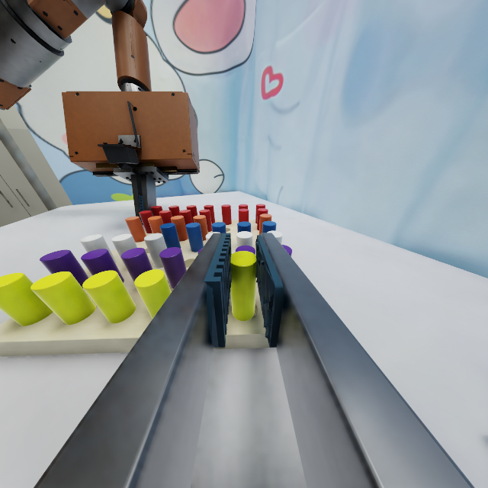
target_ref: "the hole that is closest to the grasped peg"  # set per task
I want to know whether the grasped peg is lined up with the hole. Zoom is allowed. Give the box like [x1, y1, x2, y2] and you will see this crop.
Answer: [200, 250, 300, 350]
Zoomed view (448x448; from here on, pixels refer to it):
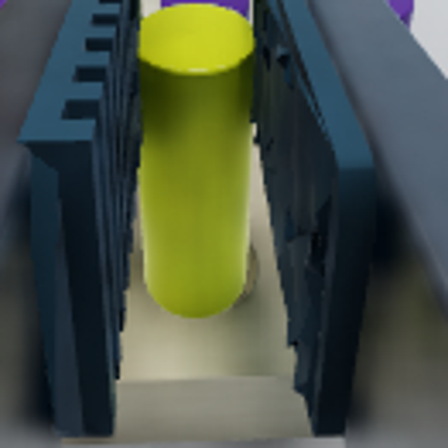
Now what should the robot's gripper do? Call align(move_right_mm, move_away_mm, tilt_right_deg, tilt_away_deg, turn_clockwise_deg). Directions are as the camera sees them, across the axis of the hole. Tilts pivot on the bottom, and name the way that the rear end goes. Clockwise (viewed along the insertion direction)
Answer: align(1.9, 1.8, -1, -1, 0)
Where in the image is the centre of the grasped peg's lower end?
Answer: (195, 273)
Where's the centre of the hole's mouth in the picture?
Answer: (208, 264)
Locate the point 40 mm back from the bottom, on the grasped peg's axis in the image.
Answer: (194, 35)
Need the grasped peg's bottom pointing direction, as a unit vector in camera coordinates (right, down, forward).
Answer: [0.00, 0.89, 0.46]
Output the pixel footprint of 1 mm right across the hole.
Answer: 6.9
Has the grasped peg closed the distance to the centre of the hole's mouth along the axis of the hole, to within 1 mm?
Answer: Yes
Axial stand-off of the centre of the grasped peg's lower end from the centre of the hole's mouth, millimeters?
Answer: 0.4 mm
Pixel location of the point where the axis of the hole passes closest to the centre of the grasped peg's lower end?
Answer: (208, 262)
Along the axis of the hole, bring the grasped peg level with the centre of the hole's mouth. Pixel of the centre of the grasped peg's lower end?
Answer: (195, 275)
